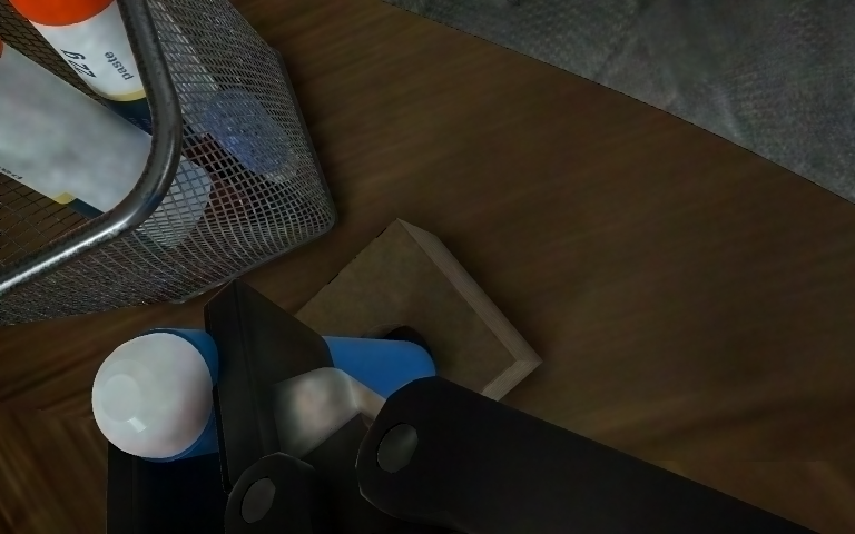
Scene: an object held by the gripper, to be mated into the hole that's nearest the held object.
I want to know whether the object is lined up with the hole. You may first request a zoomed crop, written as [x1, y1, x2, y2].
[310, 260, 530, 480]
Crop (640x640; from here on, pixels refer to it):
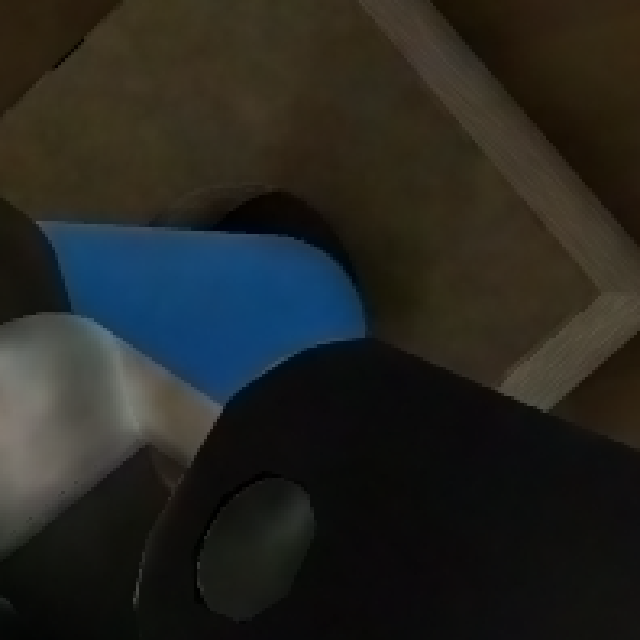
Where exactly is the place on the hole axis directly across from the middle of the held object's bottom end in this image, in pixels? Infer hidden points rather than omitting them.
(218, 313)
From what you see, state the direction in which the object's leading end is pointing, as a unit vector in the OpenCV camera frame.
[0.32, 0.09, 0.94]
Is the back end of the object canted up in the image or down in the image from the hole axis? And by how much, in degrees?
down, 1°
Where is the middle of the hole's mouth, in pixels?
(236, 313)
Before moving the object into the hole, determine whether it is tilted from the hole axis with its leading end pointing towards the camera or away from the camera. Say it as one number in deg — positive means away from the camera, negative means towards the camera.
0
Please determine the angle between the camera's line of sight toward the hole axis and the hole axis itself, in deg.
21°
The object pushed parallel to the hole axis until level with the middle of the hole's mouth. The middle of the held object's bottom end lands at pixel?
(289, 336)
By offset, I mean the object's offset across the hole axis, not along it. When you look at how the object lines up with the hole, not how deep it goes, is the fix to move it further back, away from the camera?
Yes
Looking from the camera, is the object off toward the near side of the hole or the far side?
Near side
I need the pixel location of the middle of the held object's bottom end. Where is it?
(272, 337)
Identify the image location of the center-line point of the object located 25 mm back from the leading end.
(157, 346)
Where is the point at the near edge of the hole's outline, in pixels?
(361, 310)
